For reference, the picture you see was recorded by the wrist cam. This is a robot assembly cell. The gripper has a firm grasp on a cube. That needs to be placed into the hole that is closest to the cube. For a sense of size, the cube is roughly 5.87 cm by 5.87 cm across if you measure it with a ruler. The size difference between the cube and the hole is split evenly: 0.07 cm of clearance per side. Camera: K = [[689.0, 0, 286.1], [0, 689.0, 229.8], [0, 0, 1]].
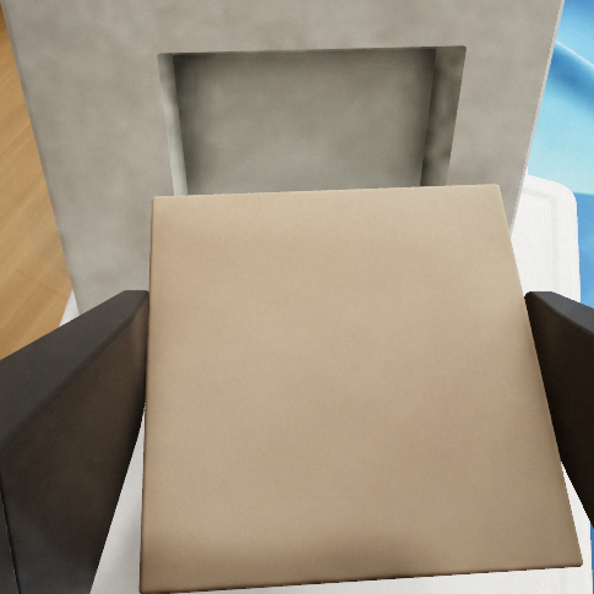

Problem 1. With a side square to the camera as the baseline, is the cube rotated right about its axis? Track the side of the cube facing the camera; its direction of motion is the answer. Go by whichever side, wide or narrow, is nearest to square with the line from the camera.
Yes
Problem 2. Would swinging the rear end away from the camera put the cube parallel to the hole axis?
No
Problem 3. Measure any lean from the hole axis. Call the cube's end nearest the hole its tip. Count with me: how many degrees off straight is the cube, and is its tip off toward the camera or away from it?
27.7 degrees, toward the camera.
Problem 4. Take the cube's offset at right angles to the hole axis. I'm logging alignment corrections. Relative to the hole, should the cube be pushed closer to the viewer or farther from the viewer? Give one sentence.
It should be pushed closer to the viewer.
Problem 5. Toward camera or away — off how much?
8.3 mm away from the camera.
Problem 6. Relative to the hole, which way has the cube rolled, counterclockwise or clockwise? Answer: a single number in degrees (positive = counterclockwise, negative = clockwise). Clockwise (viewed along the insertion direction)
-0.7
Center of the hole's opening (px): [311, 181]
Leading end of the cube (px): [316, 259]
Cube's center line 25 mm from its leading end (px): [326, 380]
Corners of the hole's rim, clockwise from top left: [156, 53], [467, 45], [431, 282], [186, 290]
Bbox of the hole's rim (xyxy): [156, 45, 467, 290]
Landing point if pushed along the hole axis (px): [310, 213]
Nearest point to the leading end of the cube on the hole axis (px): [317, 226]
